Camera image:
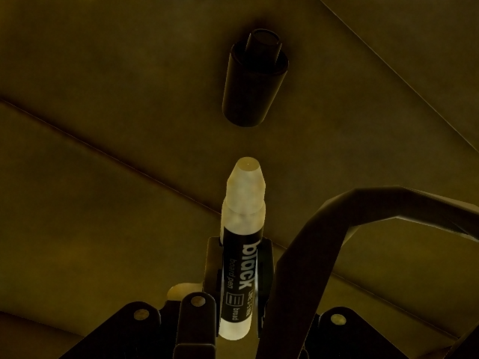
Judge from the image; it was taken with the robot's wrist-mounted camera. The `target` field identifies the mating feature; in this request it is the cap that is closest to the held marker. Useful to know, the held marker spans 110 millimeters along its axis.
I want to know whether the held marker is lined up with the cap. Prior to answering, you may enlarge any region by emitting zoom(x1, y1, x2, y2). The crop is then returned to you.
zoom(130, 10, 370, 250)
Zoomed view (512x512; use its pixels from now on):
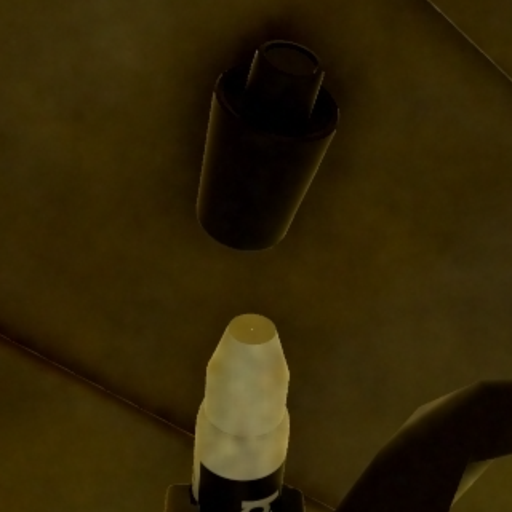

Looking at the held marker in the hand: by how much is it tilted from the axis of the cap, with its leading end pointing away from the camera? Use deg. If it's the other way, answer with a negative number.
5

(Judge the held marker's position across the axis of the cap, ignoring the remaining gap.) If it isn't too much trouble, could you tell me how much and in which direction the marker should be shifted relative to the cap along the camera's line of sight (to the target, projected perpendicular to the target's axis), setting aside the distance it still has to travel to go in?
11 mm away from the camera

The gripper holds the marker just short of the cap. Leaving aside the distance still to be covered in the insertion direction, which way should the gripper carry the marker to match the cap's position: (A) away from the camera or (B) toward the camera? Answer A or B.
A

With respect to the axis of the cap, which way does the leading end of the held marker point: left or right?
left

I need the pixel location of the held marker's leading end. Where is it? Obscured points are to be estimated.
[252, 329]

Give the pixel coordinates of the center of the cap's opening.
[241, 219]

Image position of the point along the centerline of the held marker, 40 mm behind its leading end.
[237, 485]

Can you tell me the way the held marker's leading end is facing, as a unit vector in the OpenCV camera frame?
[0.06, -0.74, -0.67]

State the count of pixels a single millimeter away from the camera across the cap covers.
3.9

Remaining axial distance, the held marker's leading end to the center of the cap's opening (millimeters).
12 mm

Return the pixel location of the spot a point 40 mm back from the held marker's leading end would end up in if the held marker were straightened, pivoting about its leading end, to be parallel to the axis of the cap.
[203, 462]

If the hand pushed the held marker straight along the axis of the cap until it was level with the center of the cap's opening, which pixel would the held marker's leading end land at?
[271, 276]

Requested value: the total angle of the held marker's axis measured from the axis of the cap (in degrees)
12°
